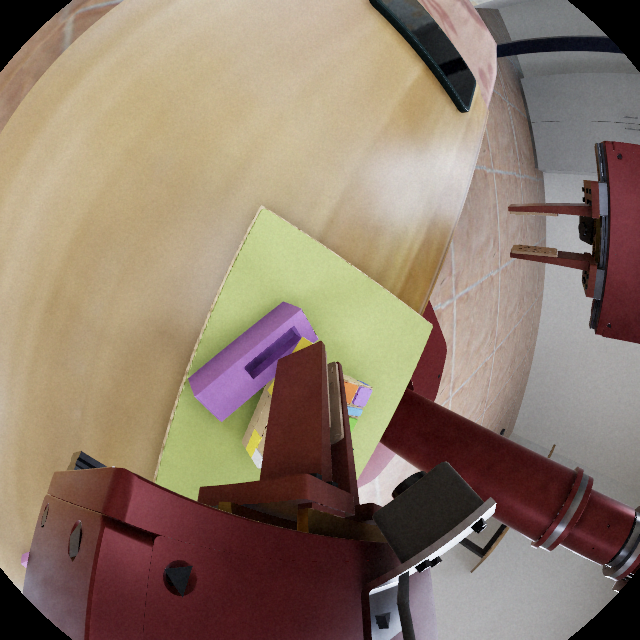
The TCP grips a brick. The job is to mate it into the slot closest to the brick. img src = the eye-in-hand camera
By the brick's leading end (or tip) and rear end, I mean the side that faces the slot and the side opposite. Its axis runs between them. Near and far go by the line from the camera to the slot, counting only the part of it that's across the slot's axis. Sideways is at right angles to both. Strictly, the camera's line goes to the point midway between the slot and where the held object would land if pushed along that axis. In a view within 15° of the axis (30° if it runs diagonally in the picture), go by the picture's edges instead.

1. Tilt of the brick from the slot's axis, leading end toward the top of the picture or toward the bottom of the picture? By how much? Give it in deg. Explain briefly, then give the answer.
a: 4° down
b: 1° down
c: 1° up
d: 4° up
Leading end at (290, 366)
10 mm back along its center line: (299, 375)
If it were straight, that would be at (300, 374)
The difference has a component of 1.4 px toward the bottom of the picture
At about 2.14 px/mm, that's 1.4 / 2.14 = 0.7 mm
Its rear end leans asin(0.7 / 10) = 4° that way, so its leading end points toward the top of the picture
Answer: d

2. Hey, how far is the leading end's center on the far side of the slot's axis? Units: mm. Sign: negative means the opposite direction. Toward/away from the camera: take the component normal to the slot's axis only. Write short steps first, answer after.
Leading end at (290, 366), slot at (273, 352)
Gap along the axis ≈ 6.9 mm
Pushed straight in, it lands at (284, 362)
Its miss has a component of 14.2 px further from the camera
Scale that way ≈ 1.66 px/mm
Offset = 14.2 / 1.66 = 8.6 mm
Answer: +8.6

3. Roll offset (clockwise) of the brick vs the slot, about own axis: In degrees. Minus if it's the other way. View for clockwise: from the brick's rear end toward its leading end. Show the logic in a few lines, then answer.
Across its leading end, its midline runs from (273, 392) to (308, 340)
Matched to the slot, that would run from (265, 386) to (315, 347)
So it's rolled about 22° anticlockwise
Answer: -22

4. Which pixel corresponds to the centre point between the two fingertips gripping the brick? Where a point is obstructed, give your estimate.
(310, 364)

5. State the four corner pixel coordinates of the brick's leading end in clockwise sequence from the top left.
(302, 336), (313, 343), (279, 395), (267, 390)
